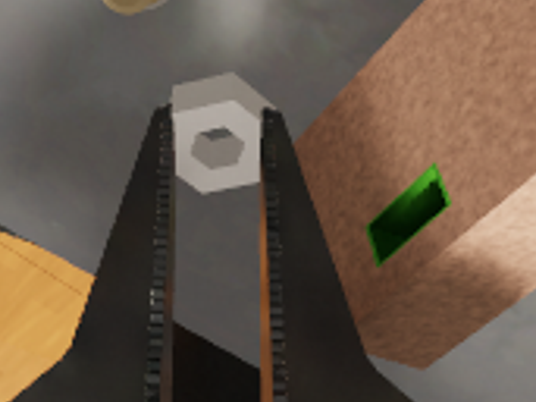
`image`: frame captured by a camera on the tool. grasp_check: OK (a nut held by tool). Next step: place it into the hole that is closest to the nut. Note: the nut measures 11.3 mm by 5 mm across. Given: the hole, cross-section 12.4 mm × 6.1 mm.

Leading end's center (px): (259, 166)
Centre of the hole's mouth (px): (405, 216)
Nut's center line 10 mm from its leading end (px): (193, 115)
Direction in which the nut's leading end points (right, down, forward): [0.74, 0.57, 0.36]
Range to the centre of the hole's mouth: 11.3 cm
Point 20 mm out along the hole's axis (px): (272, 166)
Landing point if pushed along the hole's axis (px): (420, 226)

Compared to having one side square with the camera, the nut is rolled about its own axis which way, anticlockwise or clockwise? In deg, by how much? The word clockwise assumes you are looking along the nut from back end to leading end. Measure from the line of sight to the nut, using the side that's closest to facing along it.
Clockwise, 29°

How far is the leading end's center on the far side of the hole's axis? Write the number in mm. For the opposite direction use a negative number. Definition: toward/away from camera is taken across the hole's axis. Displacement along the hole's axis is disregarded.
-3

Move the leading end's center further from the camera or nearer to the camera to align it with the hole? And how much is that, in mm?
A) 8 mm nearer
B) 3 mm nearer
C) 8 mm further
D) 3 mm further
D

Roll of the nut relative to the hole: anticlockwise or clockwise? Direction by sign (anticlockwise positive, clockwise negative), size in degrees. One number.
2

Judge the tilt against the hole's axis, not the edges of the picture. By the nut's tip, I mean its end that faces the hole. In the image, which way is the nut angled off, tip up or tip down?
Tip down

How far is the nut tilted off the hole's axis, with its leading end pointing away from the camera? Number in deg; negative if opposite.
1

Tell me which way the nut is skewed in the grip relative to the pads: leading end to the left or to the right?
Right
